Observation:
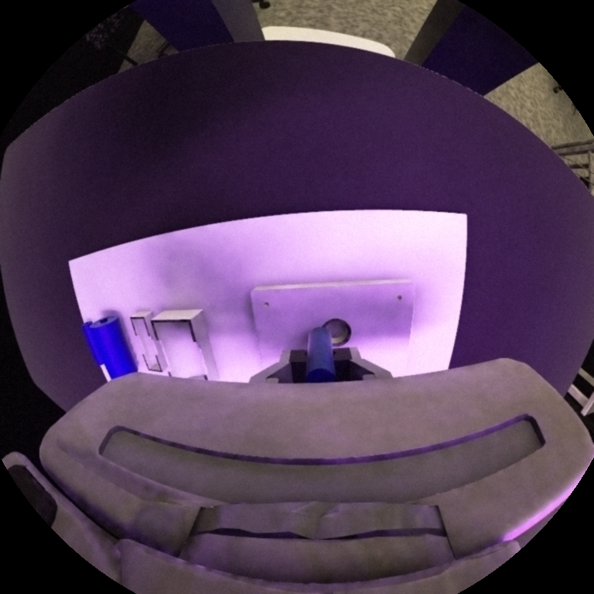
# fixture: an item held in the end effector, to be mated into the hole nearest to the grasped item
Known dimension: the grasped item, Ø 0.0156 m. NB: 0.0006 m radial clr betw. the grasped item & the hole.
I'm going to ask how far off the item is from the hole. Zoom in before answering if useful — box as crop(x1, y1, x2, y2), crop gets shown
crop(260, 310, 360, 410)
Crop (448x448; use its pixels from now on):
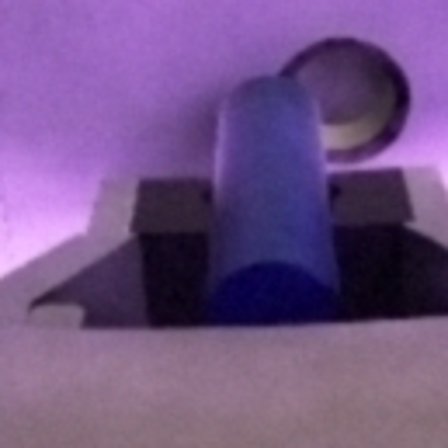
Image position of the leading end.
(269, 119)
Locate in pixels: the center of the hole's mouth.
(340, 103)
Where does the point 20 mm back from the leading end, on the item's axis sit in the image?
(271, 187)
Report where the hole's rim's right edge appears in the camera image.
(395, 97)
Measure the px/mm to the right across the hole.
6.5
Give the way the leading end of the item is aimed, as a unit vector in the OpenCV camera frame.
[0.08, -0.31, 0.95]
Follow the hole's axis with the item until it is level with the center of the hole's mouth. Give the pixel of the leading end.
(269, 117)
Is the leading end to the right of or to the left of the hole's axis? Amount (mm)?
11.0 mm left
